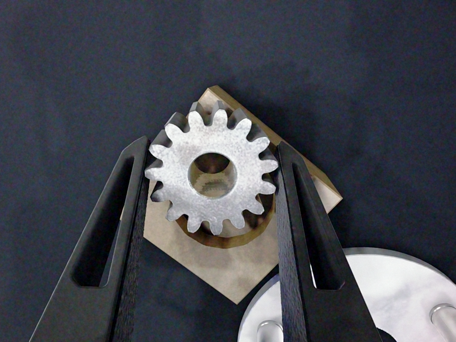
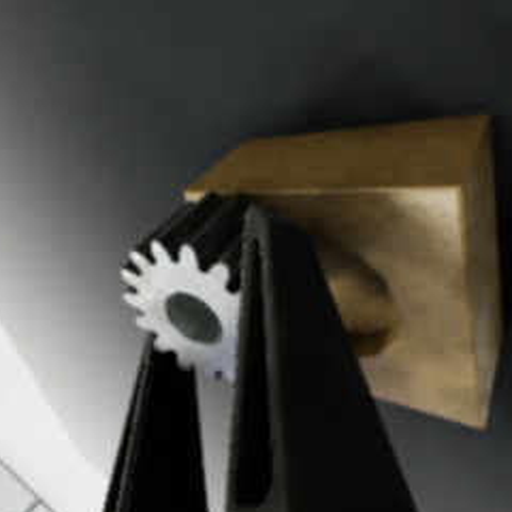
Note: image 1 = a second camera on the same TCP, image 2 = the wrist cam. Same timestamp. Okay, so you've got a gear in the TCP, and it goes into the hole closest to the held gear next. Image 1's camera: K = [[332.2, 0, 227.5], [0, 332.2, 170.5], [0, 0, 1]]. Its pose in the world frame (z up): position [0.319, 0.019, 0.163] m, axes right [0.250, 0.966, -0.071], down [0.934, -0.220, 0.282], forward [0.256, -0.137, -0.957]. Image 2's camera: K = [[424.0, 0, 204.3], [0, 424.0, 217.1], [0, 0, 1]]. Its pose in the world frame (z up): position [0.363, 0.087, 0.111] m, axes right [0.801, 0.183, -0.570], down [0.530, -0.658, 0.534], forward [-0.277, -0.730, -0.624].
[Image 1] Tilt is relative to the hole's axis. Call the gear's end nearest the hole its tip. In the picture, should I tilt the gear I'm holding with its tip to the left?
No
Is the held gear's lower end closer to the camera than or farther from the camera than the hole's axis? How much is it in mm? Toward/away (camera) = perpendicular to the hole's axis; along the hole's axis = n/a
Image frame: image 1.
closer, 18.4 mm
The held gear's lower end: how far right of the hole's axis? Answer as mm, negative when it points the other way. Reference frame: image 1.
-9.6
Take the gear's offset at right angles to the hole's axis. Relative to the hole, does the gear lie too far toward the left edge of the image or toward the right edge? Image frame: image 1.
It lies too far toward the left edge.
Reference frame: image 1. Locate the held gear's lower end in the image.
(211, 155)
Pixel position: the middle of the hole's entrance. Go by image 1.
(221, 201)
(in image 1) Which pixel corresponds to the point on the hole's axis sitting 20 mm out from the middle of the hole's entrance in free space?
(216, 221)
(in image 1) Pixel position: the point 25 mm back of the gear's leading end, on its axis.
(212, 175)
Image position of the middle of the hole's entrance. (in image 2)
(311, 296)
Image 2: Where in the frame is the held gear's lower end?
(241, 259)
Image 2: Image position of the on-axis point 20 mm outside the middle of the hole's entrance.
(277, 351)
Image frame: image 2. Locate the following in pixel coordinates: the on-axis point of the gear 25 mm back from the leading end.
(192, 319)
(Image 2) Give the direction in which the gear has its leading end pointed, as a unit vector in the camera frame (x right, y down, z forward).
[0.51, -0.48, 0.72]
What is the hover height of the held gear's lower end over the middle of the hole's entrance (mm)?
4.4 mm
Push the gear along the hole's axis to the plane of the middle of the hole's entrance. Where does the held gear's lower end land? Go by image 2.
(249, 250)
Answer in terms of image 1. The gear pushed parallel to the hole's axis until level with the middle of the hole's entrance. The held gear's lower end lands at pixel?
(213, 152)
